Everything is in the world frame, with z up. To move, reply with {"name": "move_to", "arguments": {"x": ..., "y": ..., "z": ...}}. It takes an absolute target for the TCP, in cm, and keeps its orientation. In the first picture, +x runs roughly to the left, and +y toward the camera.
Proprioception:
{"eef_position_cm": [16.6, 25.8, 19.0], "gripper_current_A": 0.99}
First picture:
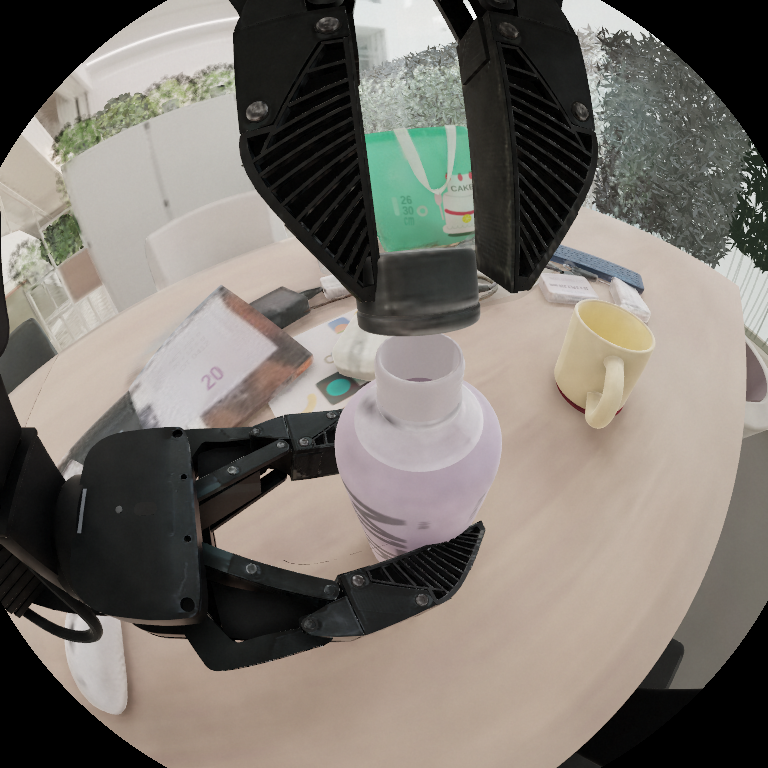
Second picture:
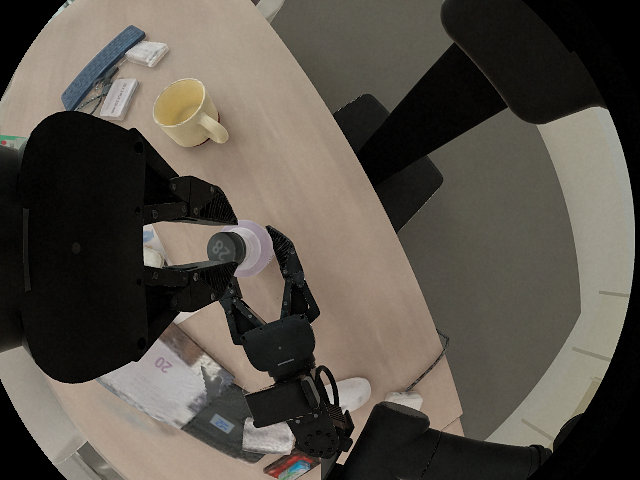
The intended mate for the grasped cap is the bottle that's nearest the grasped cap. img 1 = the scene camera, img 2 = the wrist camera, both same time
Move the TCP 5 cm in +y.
{"name": "move_to", "arguments": {"x": 16.6, "y": 30.8, "z": 19.0}}
